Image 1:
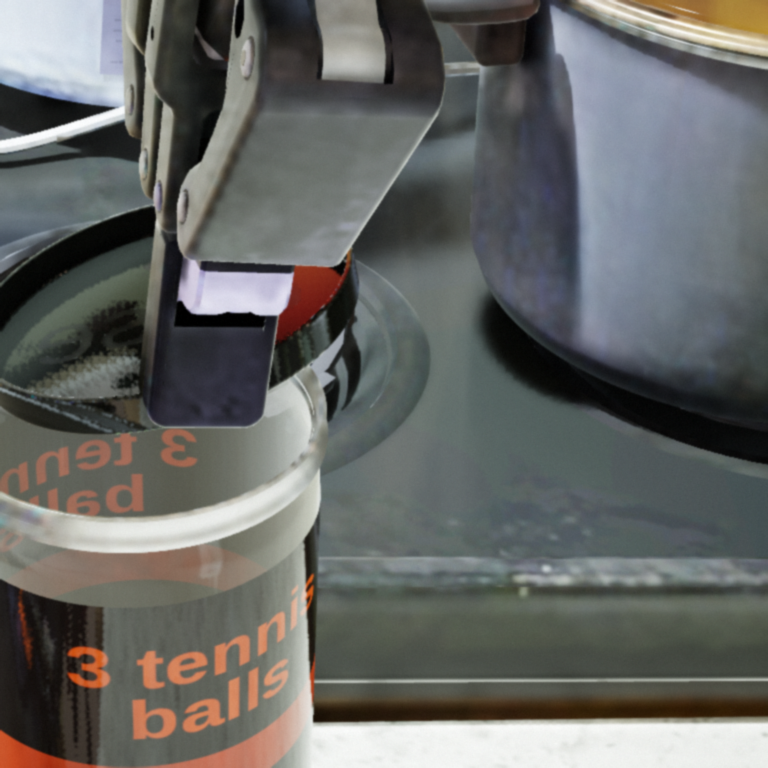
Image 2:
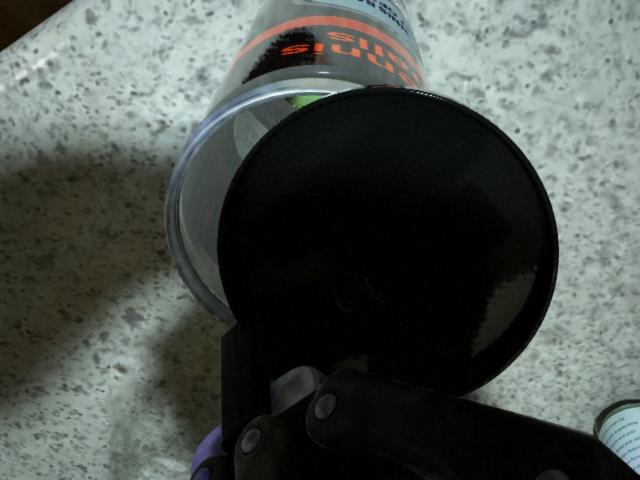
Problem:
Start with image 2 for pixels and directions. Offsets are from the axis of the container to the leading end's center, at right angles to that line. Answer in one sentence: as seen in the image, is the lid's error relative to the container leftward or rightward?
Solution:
Its error is rightward.

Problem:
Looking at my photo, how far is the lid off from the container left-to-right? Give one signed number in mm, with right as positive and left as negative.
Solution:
+17 mm

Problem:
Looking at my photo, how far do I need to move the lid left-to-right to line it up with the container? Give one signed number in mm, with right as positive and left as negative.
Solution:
-17 mm

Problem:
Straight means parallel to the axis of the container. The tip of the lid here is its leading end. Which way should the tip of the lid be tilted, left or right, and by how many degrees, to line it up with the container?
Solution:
Left, 6 degrees

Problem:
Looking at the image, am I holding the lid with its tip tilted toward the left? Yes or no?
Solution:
No

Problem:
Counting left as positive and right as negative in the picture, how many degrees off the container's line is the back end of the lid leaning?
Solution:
6°

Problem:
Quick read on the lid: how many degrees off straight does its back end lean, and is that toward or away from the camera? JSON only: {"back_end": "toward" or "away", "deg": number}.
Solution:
{"back_end": "toward", "deg": 13}

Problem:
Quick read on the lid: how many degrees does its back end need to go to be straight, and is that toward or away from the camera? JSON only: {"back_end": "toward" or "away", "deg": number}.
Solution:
{"back_end": "away", "deg": 13}

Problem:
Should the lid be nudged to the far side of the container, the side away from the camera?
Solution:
Yes

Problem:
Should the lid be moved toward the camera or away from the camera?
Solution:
away from the camera
